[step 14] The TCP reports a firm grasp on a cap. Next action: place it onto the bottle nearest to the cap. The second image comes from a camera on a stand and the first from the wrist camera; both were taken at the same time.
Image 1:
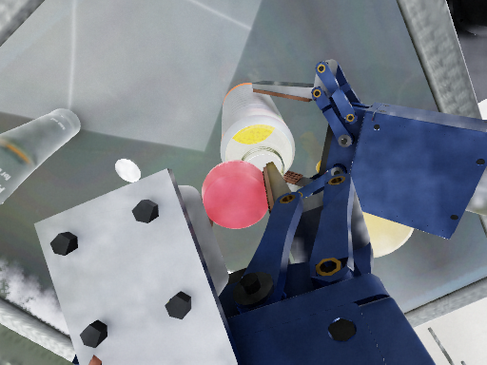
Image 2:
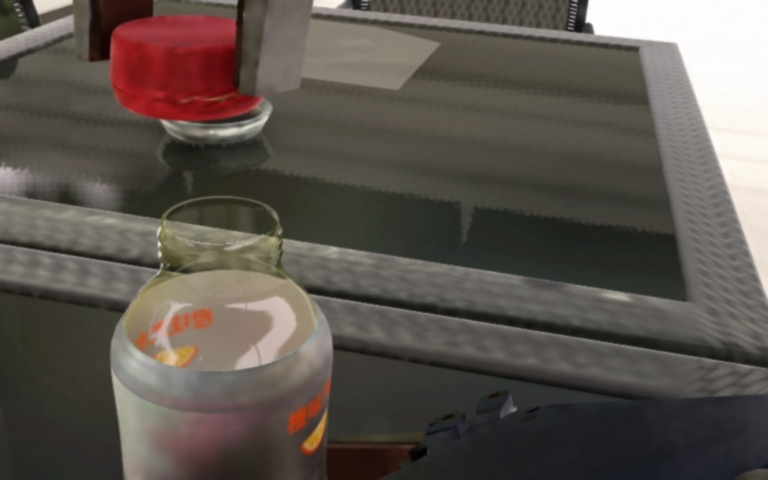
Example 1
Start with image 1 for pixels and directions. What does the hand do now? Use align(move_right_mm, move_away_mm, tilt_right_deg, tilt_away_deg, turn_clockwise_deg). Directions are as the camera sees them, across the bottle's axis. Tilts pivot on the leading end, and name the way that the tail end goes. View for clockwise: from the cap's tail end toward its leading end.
align(18.6, 7.0, 0, 0, 0)
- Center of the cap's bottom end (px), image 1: [235, 186]
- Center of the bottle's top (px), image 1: [262, 173]
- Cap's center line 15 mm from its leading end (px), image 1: [236, 200]
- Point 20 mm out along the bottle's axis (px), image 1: [266, 187]
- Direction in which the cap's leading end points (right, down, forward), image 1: [-0.05, -0.49, 0.87]
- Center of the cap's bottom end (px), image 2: [191, 99]
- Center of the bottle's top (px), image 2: [220, 219]
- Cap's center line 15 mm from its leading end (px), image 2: [188, 41]
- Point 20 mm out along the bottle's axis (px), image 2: [218, 145]
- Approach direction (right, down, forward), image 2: [-0.06, 0.90, 0.44]
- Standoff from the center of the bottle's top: 26 mm
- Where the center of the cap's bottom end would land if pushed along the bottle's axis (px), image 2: [195, 190]
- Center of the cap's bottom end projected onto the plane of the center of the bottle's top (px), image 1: [234, 168]
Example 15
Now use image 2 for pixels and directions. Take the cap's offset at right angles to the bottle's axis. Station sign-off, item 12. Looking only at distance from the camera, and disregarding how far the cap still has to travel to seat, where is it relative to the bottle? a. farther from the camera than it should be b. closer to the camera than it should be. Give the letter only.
a
